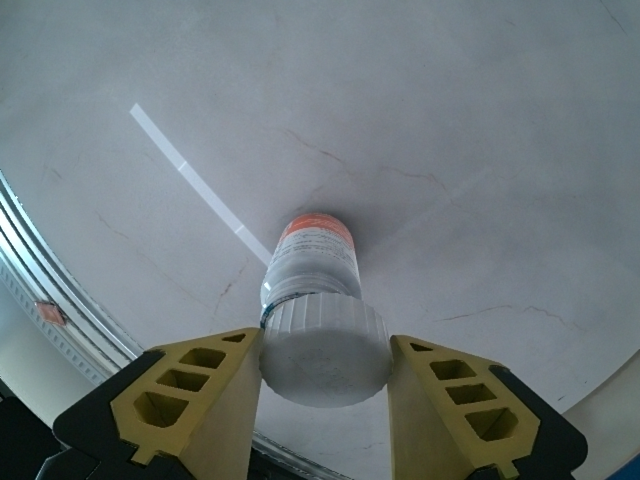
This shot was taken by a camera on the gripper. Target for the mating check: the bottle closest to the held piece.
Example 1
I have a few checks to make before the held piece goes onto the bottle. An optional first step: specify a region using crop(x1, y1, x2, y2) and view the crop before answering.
crop(230, 180, 460, 410)
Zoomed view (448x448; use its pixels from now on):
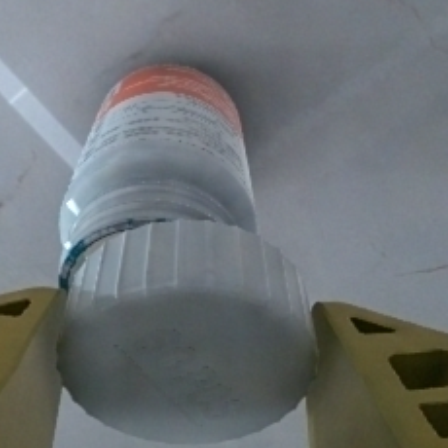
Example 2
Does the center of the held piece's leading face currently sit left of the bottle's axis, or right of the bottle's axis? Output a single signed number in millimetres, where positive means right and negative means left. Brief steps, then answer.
Leading end at x=188, y=313, bottle at x=151, y=298
Gap along the axis ≈ 6.9 mm
Pushed straight on, it lands at x=188, y=288
Its miss has a component of 37.0 px right
Scale that way ≈ 5.37 px/mm
Offset = 37.0 / 5.37 = 6.9 mm
Answer: 6.9
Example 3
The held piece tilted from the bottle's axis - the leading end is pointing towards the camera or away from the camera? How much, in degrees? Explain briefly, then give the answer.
Leading end at x=188, y=313
10 mm back along its center line: x=187, y=356
If it were straight, that would be at x=186, y=354
The difference has a component of 1.8 px away from the camera
At about 4.11 px/mm, that's 1.8 / 4.11 = 0.4 mm
Its tail end leans asin(0.4 / 10) = 2° that way, so its leading end points towards the camera
Answer: Towards, 2 degrees
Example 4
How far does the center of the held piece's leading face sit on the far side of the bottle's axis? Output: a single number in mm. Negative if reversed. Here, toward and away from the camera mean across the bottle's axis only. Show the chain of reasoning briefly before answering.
Leading end at x=188, y=313, bottle at x=151, y=298
Gap along the axis ≈ 6.9 mm
Pushed straight on, it lands at x=188, y=288
Its miss has a component of 11.8 px towards the camera
Scale that way ≈ 4.0 px/mm
Offset = 11.8 / 4.0 = 3.0 mm
Answer: -3.0
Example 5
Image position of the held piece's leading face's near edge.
x=197, y=217
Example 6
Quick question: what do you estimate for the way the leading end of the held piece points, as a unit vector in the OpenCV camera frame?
[0.03, -0.43, 0.90]
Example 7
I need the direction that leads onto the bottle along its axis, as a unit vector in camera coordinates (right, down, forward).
[0.04, -0.39, 0.92]
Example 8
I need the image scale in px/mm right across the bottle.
5.3
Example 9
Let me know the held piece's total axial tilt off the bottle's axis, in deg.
3 degrees
